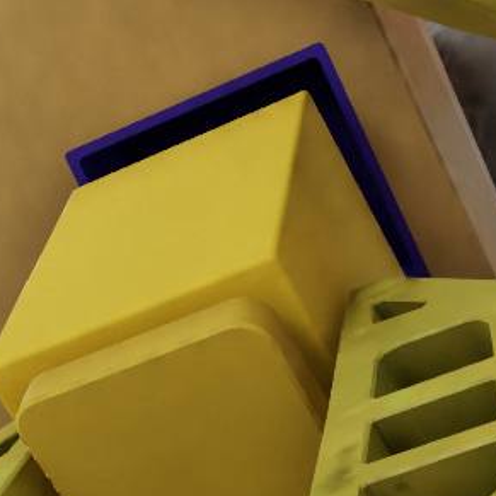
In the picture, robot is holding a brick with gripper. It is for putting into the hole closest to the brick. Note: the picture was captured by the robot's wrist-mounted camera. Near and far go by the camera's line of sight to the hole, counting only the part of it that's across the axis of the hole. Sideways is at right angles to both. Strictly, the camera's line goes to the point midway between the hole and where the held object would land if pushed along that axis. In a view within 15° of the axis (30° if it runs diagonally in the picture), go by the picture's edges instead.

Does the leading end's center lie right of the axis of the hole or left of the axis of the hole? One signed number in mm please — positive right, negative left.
0.7
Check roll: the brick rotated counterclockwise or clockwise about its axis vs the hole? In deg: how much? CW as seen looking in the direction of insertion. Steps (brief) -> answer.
Across its leading end, its midline runs from [135, 294] to [366, 201]
Matched to the hole, that would run from [134, 293] to [367, 202]
So it's rolled about 0°
Final answer: 0°
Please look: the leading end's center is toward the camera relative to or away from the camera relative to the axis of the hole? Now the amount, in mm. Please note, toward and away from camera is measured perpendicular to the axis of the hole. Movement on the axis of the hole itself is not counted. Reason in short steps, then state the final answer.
Leading end at [248, 249], hole at [251, 227]
Gap along the axis ≈ 3.0 mm
Pushed straight in, it lands at [252, 241]
Its miss has a component of 11.7 px away from the camera
Scale that way ≈ 7.6 px/mm
Offset = 11.7 / 7.6 = 1.5 mm
Final answer: Away, 1.5 mm
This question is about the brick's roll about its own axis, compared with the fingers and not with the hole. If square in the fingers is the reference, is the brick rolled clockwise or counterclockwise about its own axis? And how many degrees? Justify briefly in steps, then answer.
Across its leading end, its midline runs from [135, 294] to [366, 201]
Square in the fingers, that would run from [134, 293] to [367, 203]
So it's rolled about 1° counterclockwise
Final answer: Counterclockwise, 1°
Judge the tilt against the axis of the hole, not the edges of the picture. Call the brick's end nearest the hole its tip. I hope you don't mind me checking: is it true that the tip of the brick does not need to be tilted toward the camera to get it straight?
Yes
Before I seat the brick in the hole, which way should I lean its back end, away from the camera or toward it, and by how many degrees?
Toward the camera, by 7 degrees.
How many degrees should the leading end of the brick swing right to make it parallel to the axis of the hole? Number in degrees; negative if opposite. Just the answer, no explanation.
6
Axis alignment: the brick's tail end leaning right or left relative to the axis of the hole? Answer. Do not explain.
Right
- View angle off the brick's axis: 30°
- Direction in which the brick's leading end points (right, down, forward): [0.10, -0.43, 0.90]
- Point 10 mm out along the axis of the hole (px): [237, 255]
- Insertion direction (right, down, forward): [0.15, -0.28, 0.95]
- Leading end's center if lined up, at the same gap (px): [247, 235]
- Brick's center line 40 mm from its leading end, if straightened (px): [176, 394]
